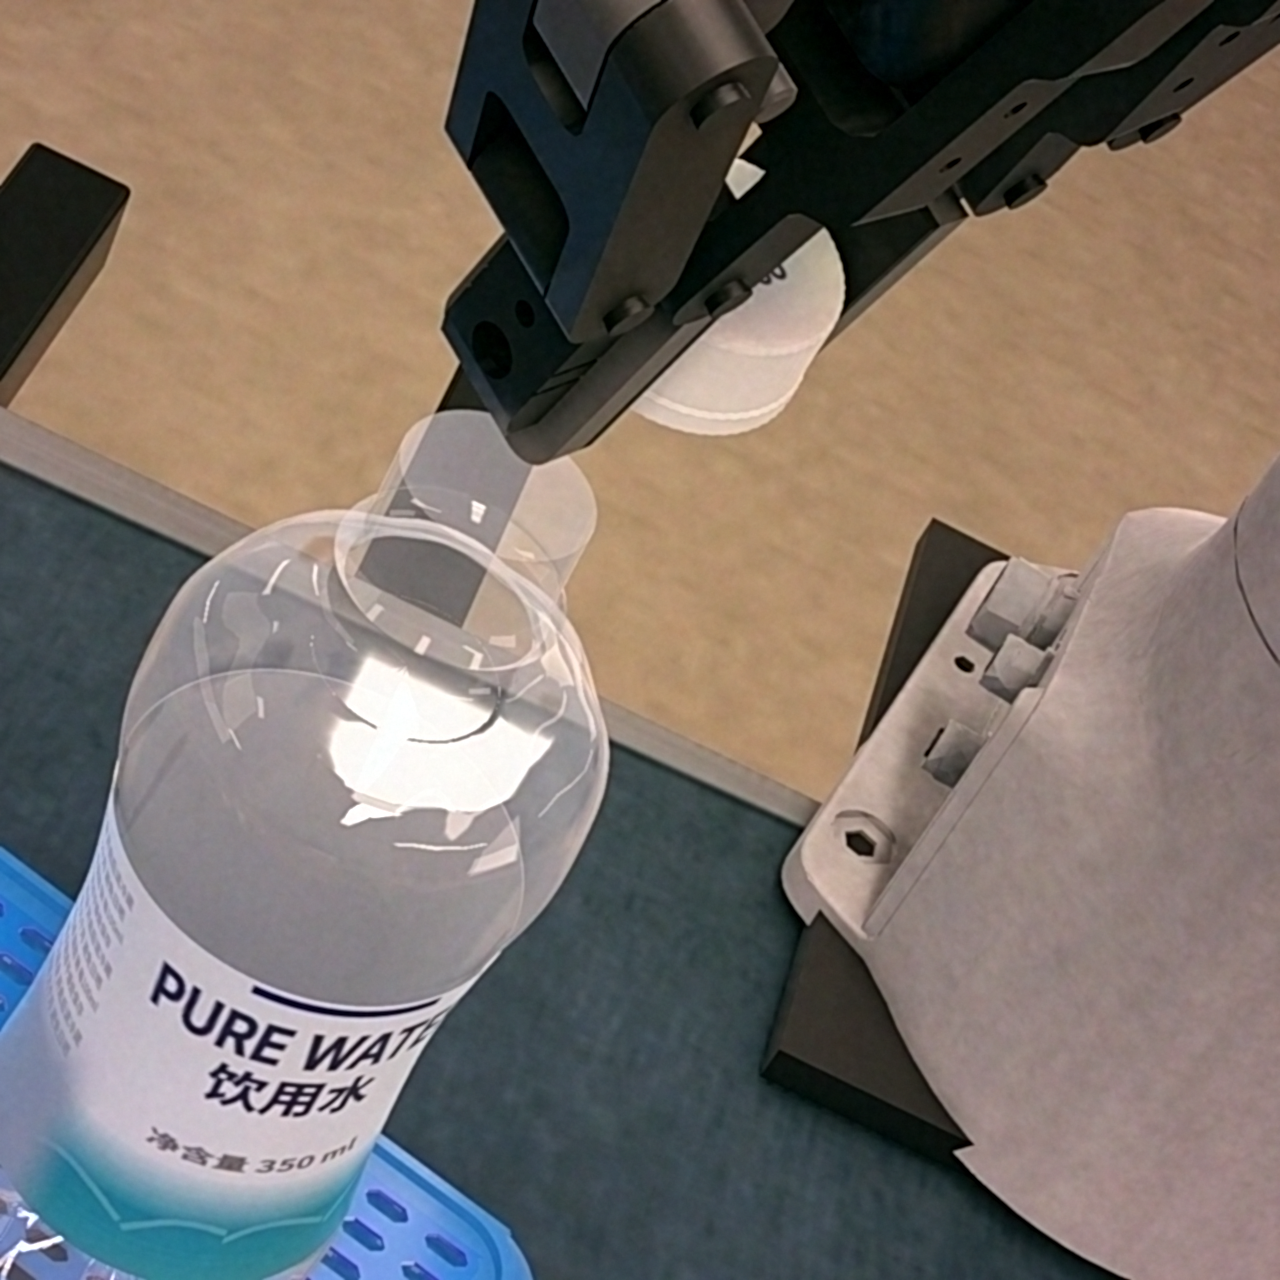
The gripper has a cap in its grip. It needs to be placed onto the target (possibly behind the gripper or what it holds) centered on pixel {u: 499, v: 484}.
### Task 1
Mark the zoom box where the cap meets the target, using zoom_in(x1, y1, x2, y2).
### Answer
zoom_in(280, 40, 1010, 770)
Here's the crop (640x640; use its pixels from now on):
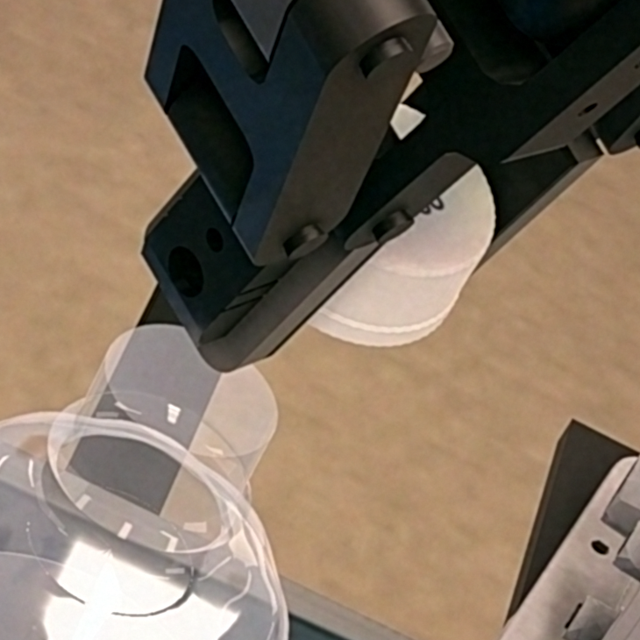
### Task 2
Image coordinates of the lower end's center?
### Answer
[347, 252]
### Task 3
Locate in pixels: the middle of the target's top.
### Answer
[192, 389]
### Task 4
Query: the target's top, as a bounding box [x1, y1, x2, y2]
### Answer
[104, 325, 278, 456]
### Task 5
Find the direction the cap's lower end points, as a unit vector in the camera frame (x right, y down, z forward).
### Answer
[-0.39, 0.54, 0.75]
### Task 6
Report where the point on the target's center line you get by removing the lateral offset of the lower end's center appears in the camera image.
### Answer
[270, 236]
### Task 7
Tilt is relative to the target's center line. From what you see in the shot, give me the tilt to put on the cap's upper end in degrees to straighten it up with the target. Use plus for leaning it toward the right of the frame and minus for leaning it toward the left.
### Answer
-3°
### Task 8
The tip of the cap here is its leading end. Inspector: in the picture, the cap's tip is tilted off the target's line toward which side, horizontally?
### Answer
Left
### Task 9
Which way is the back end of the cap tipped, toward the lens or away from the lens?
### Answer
Toward the lens
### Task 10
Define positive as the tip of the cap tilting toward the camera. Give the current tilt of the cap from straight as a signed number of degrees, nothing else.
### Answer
-9
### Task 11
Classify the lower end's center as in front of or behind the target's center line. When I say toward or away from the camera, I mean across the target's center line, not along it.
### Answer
Behind
